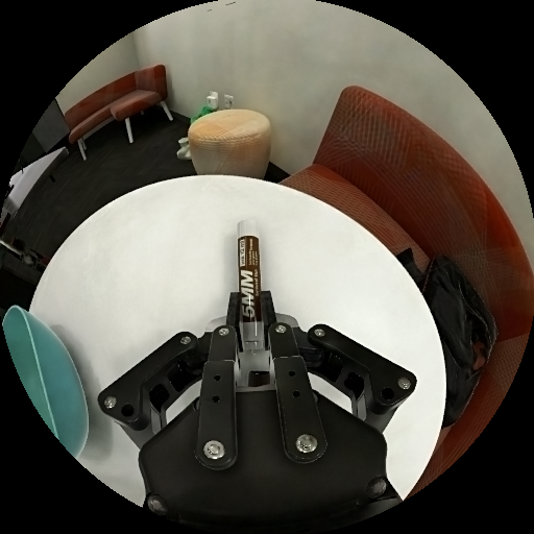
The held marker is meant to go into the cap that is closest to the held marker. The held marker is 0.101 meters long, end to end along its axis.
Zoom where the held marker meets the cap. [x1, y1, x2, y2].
[180, 280, 300, 400]
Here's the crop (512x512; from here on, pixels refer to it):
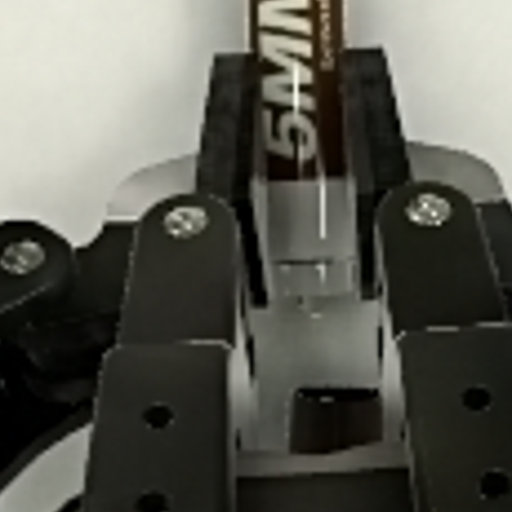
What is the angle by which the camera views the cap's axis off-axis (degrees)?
80 degrees
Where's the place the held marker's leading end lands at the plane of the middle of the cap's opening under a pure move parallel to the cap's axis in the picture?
x=311, y=394
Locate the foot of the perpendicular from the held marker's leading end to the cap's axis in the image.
x=340, y=315
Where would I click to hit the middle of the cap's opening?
x=338, y=392
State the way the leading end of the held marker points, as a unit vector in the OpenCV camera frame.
[0.07, 0.94, -0.33]
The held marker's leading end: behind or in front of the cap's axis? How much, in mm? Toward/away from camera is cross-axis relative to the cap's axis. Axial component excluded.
Unclear from this view: somewhere between 18.0 mm in front and 1.0 mm behind. A closer look or another angle would help.
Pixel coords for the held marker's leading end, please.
x=313, y=315
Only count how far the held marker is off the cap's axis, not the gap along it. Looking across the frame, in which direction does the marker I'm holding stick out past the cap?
To the left.
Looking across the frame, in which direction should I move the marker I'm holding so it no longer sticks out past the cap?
To the right.
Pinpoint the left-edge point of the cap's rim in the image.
x=294, y=391
